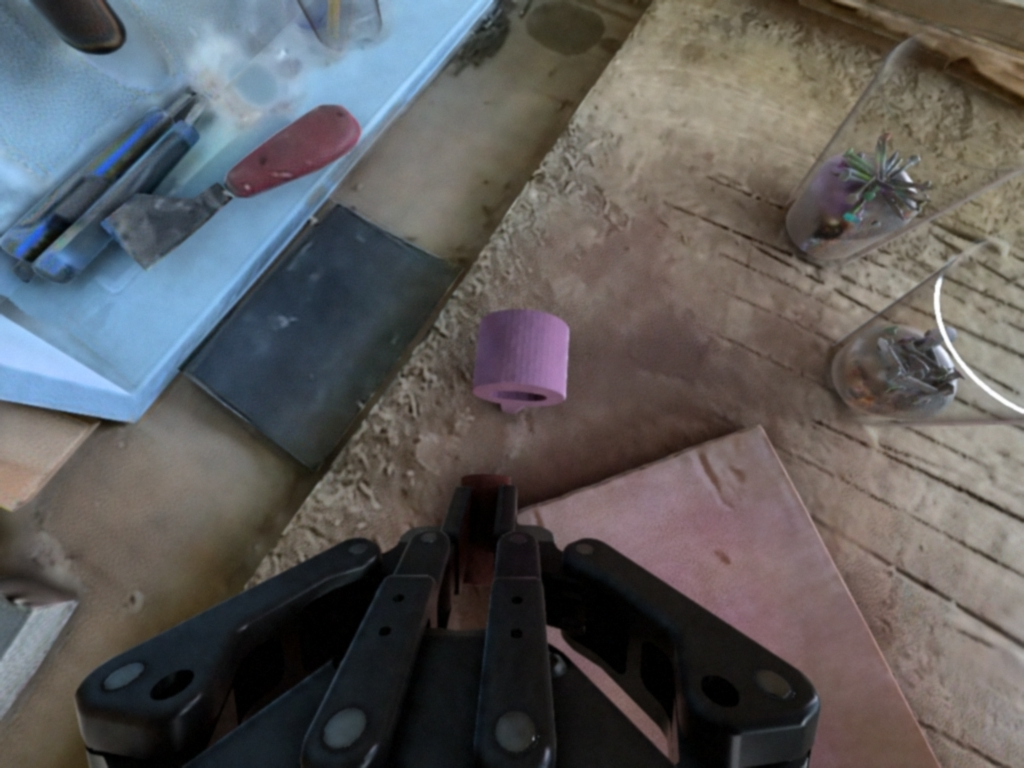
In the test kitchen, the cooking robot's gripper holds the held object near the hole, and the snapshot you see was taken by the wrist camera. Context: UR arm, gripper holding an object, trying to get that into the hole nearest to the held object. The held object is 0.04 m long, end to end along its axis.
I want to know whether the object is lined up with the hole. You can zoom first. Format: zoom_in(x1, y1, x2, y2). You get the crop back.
zoom_in(310, 240, 650, 580)
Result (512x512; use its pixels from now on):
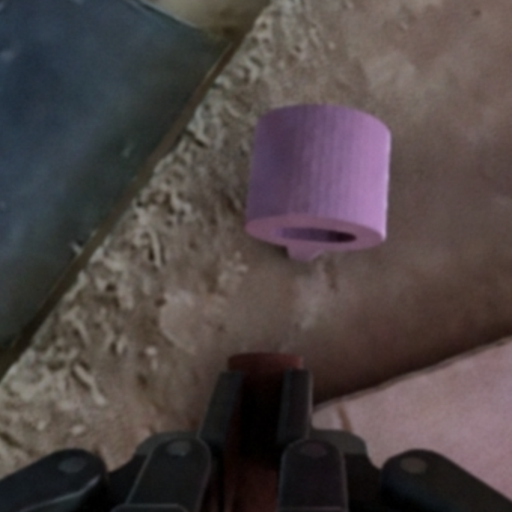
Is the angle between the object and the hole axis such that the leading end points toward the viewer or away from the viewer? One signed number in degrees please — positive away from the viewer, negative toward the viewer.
3
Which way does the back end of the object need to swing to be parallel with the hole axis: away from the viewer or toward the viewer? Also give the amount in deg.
Away, 3°
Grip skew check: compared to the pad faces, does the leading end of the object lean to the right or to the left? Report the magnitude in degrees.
Left, 1°
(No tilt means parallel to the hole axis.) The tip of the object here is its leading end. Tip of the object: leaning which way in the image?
Left
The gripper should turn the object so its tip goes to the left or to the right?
So the tip goes to the right.
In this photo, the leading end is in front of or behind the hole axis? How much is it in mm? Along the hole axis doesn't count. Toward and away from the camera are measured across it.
Behind, 6 mm
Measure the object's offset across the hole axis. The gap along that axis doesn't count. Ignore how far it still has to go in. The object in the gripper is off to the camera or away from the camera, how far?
Away from the camera, 6 mm.
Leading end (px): [265, 354]
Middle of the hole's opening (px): [313, 235]
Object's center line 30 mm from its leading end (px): [262, 474]
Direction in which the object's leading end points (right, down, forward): [0.00, -0.95, 0.32]
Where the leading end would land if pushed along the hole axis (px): [276, 237]
